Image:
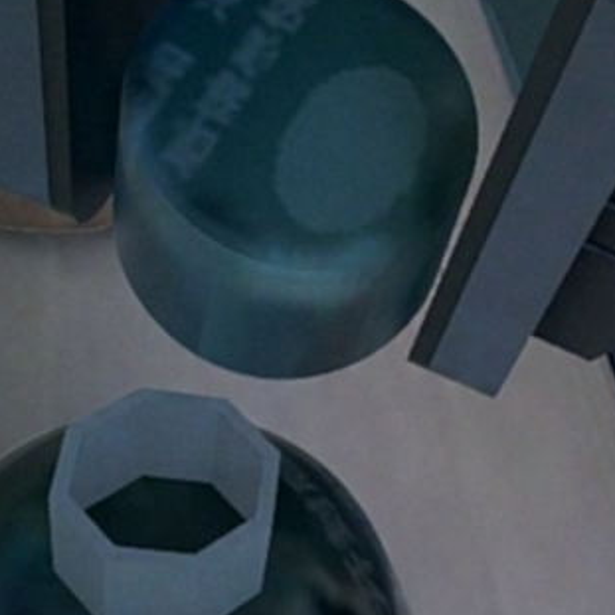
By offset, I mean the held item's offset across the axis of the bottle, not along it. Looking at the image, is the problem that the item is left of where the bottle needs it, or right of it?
It's right of it.
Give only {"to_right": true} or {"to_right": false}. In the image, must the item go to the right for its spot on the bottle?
{"to_right": false}
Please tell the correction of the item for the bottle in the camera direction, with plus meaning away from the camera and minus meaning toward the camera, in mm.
-2.3 mm
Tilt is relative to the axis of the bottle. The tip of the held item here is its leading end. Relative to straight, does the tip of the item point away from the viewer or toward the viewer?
away
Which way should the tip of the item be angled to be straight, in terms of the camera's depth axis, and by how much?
Toward the camera, 15°
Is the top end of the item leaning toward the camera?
Yes
